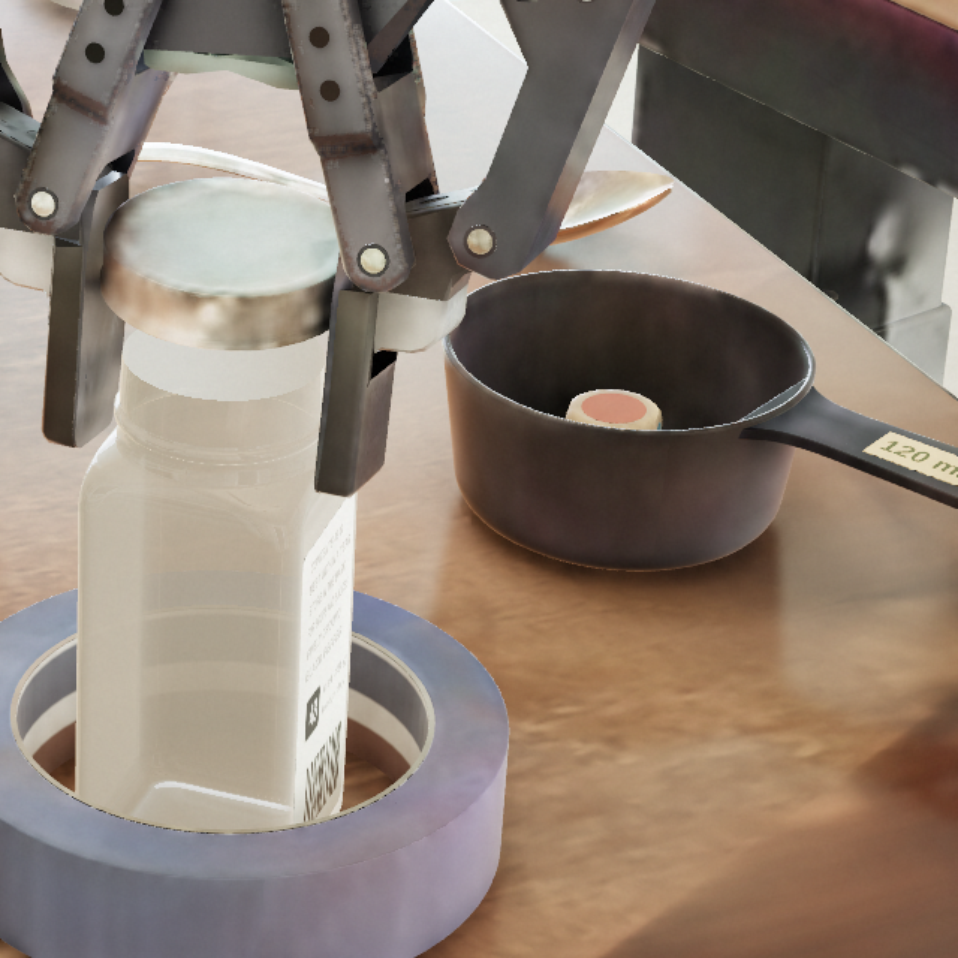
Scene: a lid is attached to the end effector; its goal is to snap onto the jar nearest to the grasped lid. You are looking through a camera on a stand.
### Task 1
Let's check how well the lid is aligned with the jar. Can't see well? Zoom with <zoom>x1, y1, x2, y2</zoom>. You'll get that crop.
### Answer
<zoom>60, 120, 510, 570</zoom>
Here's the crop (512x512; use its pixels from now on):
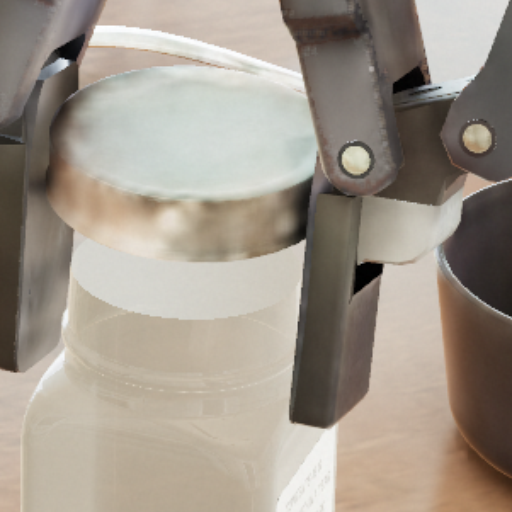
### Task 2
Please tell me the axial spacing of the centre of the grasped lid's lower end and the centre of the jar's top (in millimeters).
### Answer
15.6
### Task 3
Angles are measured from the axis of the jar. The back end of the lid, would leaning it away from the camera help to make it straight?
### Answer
Yes
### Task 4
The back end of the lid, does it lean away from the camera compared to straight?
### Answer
No
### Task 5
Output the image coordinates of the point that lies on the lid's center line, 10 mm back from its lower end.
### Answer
(194, 134)
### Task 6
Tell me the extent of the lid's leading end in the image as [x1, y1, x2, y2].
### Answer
[45, 121, 337, 265]
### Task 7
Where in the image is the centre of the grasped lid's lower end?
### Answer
(191, 191)
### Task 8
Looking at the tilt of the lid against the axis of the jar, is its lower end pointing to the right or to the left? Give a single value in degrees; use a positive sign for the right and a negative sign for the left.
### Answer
-1
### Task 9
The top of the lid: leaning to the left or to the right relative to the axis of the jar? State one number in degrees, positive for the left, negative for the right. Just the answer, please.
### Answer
-1
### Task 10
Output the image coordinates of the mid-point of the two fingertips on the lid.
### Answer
(174, 394)
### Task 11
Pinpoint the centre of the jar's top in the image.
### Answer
(186, 265)
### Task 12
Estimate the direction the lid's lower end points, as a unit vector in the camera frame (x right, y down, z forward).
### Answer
[-0.07, 0.84, 0.53]
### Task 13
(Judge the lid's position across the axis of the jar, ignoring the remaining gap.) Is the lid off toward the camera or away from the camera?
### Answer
toward the camera
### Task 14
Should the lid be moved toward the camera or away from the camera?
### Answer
away from the camera
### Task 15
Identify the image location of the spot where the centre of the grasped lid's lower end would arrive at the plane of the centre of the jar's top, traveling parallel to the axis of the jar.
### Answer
(189, 280)
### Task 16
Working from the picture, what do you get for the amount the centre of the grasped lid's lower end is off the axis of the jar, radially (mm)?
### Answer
5.4
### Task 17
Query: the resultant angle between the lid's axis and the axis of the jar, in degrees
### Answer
4
